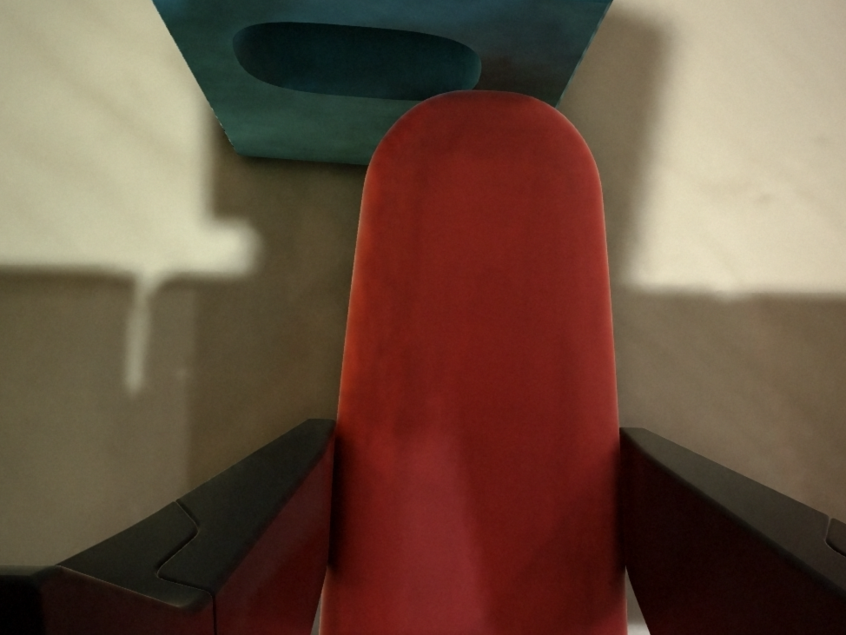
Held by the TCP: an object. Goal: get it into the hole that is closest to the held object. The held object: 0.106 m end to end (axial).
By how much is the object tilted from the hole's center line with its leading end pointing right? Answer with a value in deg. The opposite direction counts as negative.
-2.0
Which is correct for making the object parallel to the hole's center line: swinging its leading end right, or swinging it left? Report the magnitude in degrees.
right, 2.0°
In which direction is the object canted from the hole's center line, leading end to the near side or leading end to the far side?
near side
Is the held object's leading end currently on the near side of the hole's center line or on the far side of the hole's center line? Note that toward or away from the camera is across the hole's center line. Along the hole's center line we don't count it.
far side
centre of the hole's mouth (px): (358, 65)
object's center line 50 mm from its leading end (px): (475, 441)
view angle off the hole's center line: 63.4°
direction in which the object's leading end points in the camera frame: [0.03, -0.99, 0.12]
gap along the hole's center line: 3.5 mm
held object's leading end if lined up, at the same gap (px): (356, 87)
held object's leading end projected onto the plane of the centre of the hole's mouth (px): (484, 79)
